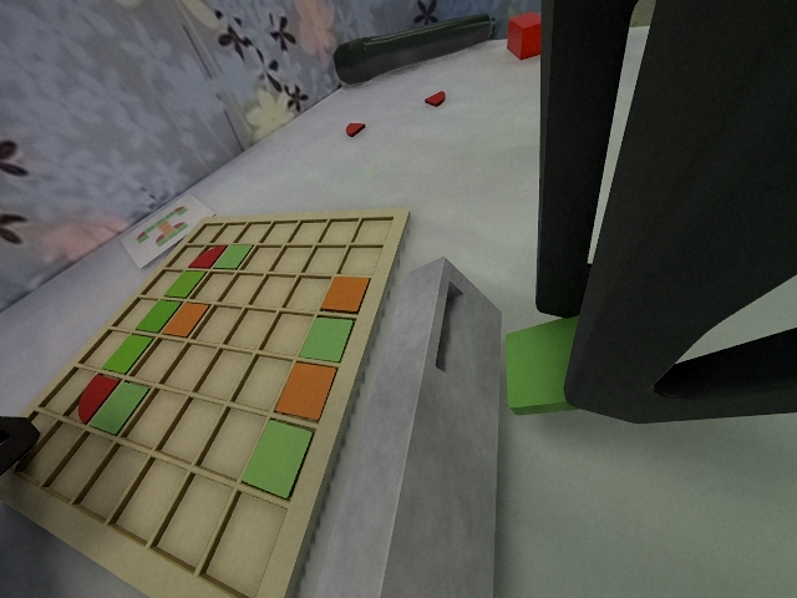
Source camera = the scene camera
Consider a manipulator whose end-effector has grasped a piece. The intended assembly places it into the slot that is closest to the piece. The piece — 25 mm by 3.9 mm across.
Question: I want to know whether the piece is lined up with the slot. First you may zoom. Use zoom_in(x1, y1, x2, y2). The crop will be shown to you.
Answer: zoom_in(310, 190, 650, 530)
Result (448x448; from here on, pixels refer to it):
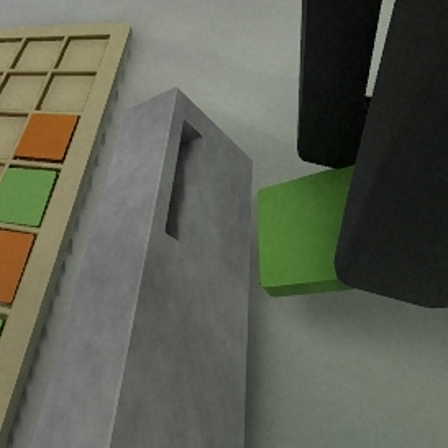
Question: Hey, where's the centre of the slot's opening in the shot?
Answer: (186, 178)
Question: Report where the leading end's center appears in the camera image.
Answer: (262, 238)
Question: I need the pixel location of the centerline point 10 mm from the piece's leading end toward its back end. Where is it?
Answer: (311, 228)
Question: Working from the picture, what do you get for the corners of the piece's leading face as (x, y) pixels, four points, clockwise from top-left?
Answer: (256, 189), (264, 199), (269, 299), (259, 288)
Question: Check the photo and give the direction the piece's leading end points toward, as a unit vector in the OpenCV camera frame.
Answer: [-0.73, 0.36, 0.59]
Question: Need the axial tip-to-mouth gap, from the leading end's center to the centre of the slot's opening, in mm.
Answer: 11.2 mm
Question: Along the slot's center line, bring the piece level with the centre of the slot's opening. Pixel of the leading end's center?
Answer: (216, 241)
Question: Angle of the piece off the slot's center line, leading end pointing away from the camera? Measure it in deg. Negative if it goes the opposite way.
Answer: -6
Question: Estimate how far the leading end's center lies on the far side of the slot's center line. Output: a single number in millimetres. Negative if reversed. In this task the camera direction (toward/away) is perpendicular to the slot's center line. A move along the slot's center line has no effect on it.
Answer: 7.4
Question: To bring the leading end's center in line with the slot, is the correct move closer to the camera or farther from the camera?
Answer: Closer
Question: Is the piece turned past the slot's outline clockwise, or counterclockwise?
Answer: clockwise
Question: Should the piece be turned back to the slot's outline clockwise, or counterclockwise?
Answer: counterclockwise
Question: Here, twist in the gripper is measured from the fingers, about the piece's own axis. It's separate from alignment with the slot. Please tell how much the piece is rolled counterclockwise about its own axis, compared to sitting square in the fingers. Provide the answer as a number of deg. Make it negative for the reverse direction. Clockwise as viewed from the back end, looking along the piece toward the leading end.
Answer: -2
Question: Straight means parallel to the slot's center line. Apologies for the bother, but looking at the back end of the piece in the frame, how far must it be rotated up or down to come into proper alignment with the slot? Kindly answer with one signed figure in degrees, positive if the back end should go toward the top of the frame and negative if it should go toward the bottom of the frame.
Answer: -7°
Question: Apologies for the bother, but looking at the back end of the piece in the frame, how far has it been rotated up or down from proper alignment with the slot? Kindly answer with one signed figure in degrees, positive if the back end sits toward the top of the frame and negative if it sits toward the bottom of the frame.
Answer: +7°
